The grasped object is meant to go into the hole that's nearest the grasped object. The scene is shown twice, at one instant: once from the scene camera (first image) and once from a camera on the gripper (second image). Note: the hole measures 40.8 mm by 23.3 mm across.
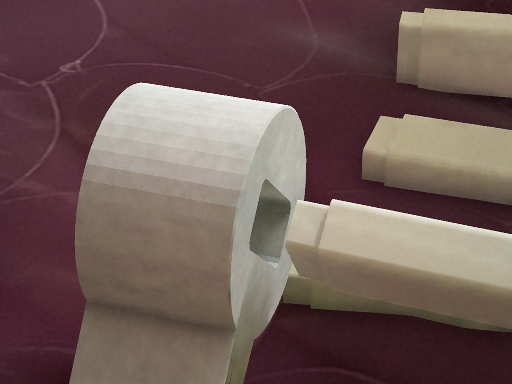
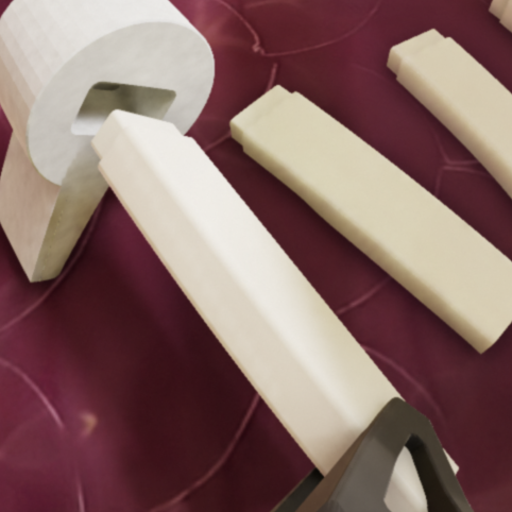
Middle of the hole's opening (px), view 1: (271, 224)
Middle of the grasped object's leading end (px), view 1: (298, 239)
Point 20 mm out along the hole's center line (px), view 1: (329, 235)
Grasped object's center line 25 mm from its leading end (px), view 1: (373, 254)
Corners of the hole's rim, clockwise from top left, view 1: (263, 176), (292, 203), (277, 269), (247, 248)
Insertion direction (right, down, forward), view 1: [-0.94, -0.17, 0.28]
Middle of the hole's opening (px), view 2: (125, 111)
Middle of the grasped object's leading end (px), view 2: (133, 133)
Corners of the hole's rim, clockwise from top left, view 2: (93, 80), (179, 91), (151, 137), (67, 134)
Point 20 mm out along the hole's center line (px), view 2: (149, 144)
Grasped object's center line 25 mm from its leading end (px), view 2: (167, 179)
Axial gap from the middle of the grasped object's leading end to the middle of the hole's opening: 10.2 mm
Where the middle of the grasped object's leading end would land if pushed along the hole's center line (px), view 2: (121, 117)
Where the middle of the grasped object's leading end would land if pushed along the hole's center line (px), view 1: (269, 233)

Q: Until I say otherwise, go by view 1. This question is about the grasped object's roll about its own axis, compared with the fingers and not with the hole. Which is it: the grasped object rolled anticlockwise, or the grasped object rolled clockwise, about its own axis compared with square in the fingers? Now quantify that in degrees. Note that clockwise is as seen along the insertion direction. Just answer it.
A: 9° clockwise

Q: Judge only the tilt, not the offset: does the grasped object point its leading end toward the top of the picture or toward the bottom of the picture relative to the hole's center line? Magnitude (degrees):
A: 1° up

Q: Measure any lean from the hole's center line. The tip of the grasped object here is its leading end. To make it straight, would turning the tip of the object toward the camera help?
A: No

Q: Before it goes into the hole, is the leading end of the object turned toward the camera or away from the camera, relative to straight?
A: toward

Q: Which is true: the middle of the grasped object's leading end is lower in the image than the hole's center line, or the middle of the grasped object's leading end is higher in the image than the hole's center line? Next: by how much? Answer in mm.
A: 2.9 mm lower

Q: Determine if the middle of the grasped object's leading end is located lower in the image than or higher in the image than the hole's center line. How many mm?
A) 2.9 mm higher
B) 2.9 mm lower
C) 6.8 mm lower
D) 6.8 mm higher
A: B

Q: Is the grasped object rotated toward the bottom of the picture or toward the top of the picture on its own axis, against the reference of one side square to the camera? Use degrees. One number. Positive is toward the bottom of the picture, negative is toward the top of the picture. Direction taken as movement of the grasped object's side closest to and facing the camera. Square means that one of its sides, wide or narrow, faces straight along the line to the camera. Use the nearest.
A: -17

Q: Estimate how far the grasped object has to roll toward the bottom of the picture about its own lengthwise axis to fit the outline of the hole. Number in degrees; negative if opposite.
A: 9

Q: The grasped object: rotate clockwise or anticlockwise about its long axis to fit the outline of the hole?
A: Anticlockwise
